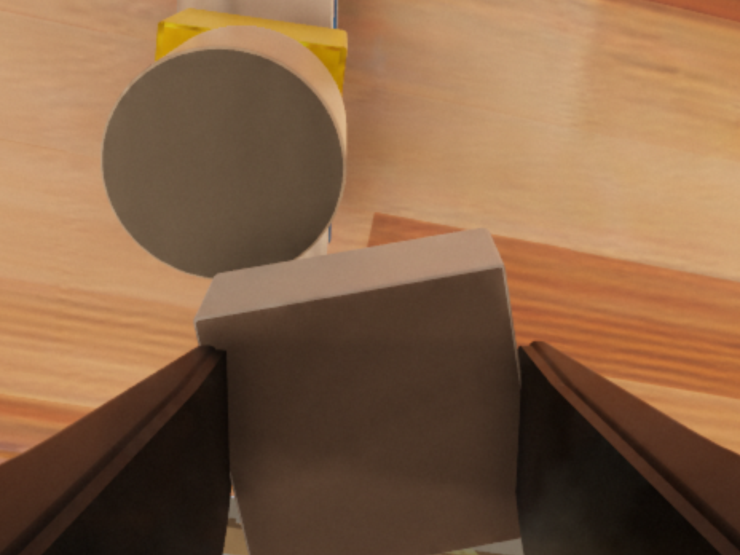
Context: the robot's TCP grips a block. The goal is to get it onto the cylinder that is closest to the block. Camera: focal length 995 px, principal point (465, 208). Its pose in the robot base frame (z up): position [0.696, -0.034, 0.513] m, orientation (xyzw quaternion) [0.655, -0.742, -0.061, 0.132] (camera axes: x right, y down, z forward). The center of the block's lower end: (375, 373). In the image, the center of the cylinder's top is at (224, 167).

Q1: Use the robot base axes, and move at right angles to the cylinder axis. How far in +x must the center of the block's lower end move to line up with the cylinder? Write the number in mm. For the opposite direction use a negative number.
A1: +20.3

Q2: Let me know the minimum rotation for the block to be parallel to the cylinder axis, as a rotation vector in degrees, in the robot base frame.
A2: [1, -1, 0]

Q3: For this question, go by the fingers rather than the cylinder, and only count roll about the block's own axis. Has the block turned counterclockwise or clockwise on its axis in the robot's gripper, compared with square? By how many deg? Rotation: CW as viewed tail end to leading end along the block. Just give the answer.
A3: Counterclockwise, 11°

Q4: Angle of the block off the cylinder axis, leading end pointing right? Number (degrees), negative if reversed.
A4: +1

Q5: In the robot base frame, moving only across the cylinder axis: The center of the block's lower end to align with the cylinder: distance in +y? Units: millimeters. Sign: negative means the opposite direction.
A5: +15.7

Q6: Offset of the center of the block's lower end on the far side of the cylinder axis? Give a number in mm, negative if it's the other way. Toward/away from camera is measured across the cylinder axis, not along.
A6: +14.8

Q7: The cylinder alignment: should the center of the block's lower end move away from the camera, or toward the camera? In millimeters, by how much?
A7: Toward, 14.8 mm

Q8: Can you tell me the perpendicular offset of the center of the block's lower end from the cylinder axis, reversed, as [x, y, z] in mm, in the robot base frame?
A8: [20.3, 15.7, 0.0]

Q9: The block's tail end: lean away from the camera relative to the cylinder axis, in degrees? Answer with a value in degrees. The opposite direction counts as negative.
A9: -1
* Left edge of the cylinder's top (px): (98, 148)
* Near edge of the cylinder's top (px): (240, 46)
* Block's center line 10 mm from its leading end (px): (376, 413)
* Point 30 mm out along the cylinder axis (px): (188, 237)
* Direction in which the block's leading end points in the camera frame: [-0.10, -0.24, 0.97]

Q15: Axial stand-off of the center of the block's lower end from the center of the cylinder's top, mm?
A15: Unclear from nearly end-on: probably 16 to 30 mm. A look from the side would settle it.
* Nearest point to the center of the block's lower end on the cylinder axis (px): (198, 217)
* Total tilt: 2°
